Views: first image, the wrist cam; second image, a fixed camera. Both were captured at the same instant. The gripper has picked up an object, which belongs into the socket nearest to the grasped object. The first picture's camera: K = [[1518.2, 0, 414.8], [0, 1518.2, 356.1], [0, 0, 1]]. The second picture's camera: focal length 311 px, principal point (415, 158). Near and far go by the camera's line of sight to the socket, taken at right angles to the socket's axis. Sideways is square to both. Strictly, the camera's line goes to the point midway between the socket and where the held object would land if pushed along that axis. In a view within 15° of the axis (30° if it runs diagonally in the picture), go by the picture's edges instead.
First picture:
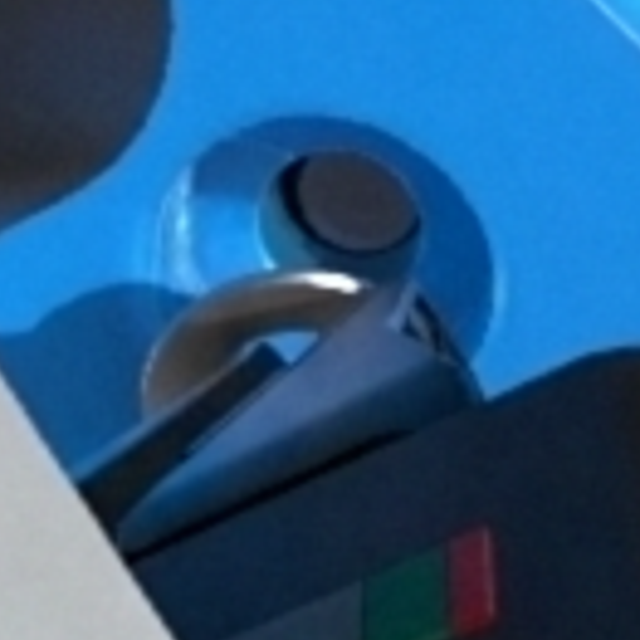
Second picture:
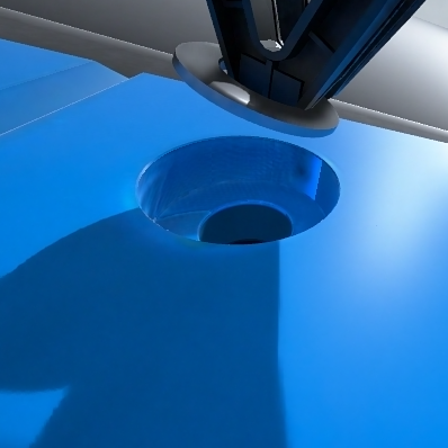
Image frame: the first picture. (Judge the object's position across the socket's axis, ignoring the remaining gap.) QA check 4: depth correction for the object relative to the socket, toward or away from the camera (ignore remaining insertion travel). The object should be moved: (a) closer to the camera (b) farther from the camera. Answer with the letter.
a
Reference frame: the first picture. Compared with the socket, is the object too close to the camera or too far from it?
Too far
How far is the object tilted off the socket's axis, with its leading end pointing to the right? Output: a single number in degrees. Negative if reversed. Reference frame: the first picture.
-17
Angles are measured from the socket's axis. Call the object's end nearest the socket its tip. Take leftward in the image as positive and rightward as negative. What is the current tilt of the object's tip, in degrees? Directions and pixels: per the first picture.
17°
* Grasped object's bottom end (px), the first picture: (289, 389)
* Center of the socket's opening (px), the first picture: (319, 281)
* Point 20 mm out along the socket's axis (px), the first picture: (289, 363)
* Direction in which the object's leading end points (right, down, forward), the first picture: [-0.17, -0.55, 0.81]
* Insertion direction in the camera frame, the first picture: [0.10, -0.47, 0.88]
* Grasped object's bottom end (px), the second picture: (264, 94)
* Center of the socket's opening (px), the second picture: (252, 178)
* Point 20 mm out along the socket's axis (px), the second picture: (258, 99)
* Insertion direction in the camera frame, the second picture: [-0.30, 0.84, 0.46]
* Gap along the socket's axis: 21.8 mm
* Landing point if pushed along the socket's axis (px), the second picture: (257, 183)
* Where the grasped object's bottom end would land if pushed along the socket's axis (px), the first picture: (322, 297)
